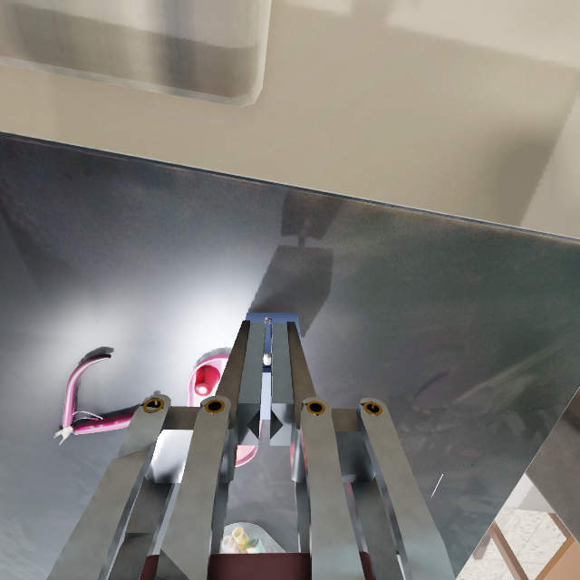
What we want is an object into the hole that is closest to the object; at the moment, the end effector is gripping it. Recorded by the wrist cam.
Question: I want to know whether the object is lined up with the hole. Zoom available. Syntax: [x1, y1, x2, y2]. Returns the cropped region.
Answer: [210, 300, 310, 400]
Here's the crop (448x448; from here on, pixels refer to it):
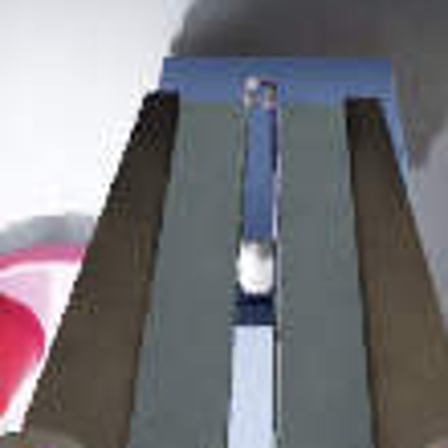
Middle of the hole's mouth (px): (259, 301)
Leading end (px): (257, 292)
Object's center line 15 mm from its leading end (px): (258, 186)
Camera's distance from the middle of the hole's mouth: 18.0 cm
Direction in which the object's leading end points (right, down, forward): [-0.04, 0.94, 0.35]
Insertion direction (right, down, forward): [-0.03, 0.93, 0.38]
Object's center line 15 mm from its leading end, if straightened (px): (257, 188)
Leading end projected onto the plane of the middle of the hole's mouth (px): (256, 309)
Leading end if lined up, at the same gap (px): (259, 284)
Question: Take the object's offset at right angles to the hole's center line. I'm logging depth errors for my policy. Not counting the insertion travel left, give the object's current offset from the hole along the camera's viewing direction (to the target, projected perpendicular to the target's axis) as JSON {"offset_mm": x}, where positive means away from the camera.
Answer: {"offset_mm": -2}
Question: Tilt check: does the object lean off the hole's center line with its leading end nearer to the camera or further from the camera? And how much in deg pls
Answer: 2 degrees nearer
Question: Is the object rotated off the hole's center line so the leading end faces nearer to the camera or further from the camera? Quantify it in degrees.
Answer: 2 degrees nearer
